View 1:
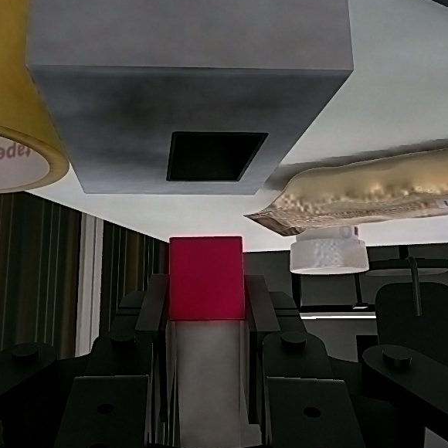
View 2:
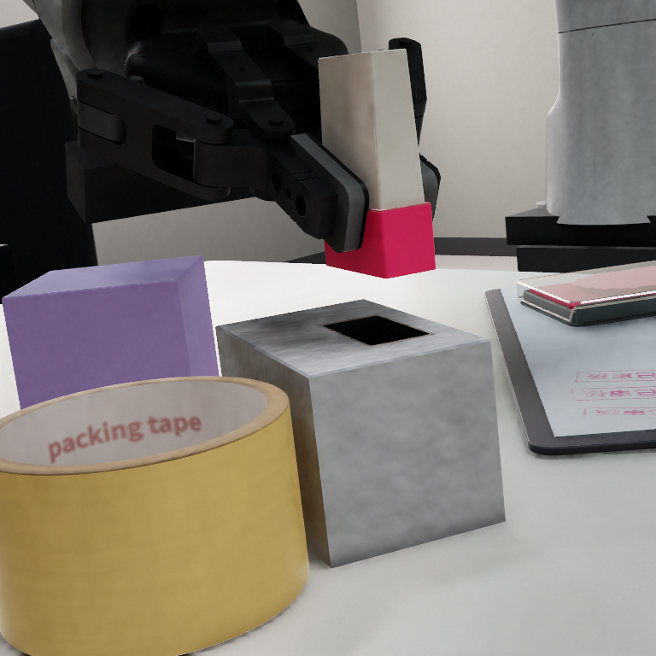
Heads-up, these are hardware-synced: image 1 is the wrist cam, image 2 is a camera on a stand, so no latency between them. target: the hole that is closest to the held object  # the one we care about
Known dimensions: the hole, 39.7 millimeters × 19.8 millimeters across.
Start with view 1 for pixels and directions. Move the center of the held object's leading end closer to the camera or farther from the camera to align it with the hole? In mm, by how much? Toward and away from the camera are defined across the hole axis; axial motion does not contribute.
10 mm closer

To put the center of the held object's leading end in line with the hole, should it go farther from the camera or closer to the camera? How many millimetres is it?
10 mm closer

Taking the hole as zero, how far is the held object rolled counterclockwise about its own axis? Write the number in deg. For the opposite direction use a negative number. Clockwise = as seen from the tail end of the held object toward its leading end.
5.9

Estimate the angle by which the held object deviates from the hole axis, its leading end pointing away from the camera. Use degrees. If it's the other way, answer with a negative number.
-1.2
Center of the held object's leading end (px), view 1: (205, 245)
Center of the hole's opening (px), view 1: (210, 160)
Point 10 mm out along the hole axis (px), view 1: (211, 197)
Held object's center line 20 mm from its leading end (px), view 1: (207, 322)
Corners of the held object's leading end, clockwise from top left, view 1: (169, 237), (242, 235), (234, 253), (177, 253)
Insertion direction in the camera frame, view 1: [0.00, -0.97, 0.24]
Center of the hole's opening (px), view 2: (374, 329)
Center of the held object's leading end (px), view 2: (379, 267)
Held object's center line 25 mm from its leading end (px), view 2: (372, 184)
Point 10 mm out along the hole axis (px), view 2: (370, 298)
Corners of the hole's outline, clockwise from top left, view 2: (322, 325), (377, 315), (430, 333), (370, 345)
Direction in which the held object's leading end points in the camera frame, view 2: [0.10, 0.97, 0.22]
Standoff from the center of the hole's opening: 21 mm
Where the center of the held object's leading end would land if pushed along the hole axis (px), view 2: (386, 335)
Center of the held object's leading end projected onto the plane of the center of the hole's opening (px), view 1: (204, 171)
